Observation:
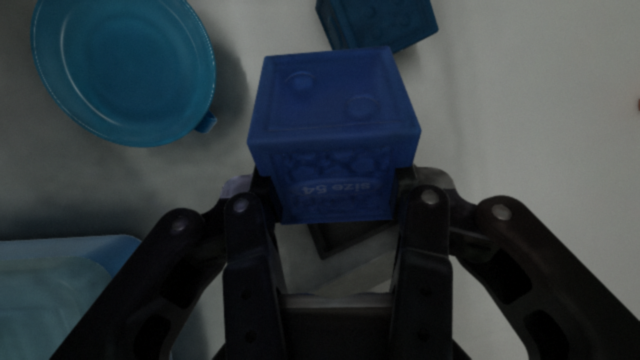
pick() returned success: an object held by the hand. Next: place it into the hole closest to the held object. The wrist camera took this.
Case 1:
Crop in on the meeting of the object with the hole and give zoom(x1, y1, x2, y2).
zoom(190, 50, 450, 310)
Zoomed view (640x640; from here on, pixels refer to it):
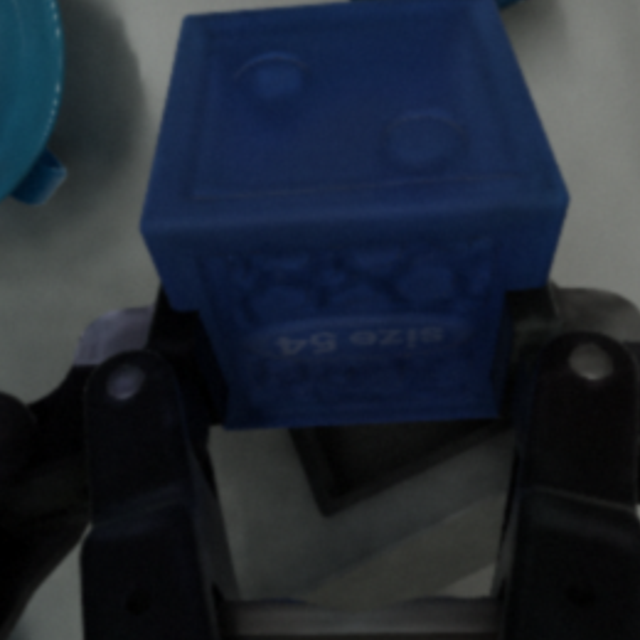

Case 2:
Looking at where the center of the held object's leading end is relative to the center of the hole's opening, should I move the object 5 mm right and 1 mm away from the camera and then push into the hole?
Not yet. Tilt the object's tail end 13° left and 4° away from the camera, pivoting on its leading end. Twist it 19° counterclockwise, as seen from its tail end. Then make that move, and push it straight in.

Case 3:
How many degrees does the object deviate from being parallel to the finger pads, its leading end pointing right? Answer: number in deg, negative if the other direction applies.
0
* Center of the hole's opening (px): (396, 348)
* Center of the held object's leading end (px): (356, 314)
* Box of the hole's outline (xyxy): [259, 226, 572, 503]
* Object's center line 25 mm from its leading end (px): (351, 227)
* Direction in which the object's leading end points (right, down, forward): [0.08, 0.62, 0.78]
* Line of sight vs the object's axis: 39°

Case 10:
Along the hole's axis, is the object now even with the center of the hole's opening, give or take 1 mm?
No
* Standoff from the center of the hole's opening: 18 mm
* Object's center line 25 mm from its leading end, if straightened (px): (318, 231)
